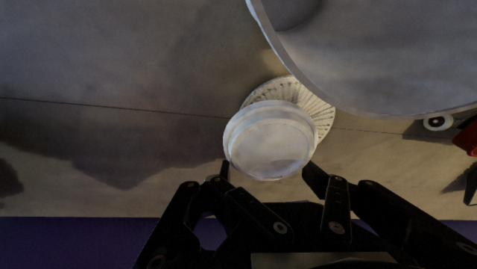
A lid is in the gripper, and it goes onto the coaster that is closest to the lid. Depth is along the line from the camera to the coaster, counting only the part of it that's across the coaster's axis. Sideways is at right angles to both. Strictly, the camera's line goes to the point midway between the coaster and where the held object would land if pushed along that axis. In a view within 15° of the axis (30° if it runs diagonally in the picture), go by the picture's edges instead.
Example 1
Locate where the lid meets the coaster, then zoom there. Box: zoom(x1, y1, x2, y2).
zoom(180, 0, 420, 240)
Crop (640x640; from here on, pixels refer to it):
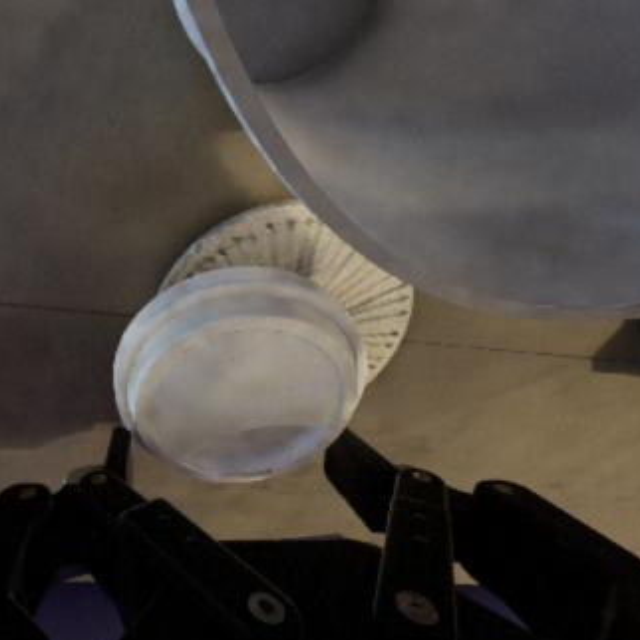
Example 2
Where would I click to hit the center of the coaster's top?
[279, 339]
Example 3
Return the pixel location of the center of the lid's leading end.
[233, 380]
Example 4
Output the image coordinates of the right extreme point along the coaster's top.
[414, 281]
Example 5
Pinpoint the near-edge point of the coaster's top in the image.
[233, 223]
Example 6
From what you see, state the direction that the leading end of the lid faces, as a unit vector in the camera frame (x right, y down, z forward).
[0.00, -0.58, 0.82]
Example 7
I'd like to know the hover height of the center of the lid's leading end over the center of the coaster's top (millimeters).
15.7 mm
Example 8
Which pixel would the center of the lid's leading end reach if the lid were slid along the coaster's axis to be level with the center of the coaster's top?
[225, 356]
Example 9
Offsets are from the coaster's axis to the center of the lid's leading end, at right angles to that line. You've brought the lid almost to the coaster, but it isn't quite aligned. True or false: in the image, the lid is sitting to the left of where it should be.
True
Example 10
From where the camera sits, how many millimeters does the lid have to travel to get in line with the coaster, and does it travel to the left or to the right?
21.9 mm, to the right
